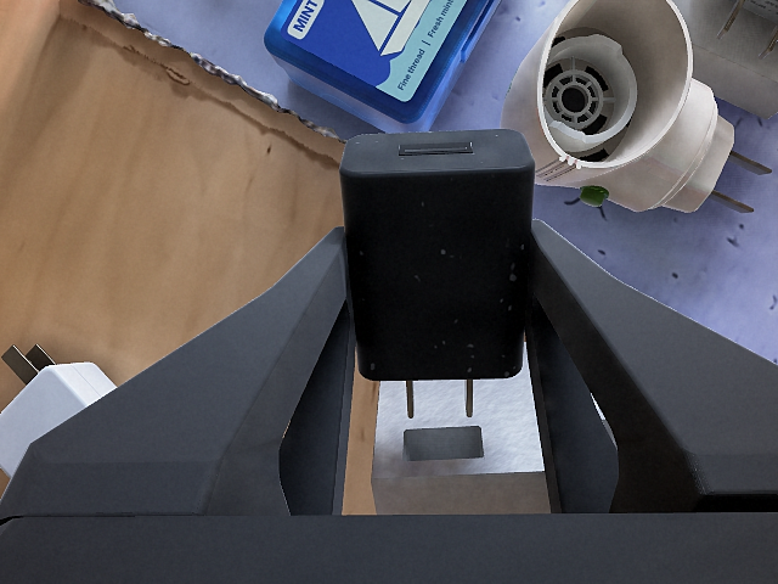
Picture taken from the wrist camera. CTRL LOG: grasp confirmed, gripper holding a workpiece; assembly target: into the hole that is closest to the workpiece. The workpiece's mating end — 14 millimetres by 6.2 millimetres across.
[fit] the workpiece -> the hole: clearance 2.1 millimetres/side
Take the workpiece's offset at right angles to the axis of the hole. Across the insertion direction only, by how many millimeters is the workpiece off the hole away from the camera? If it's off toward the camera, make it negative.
-0.7 mm

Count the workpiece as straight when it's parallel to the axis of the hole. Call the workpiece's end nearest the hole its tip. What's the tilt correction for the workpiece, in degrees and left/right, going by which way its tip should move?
3° right
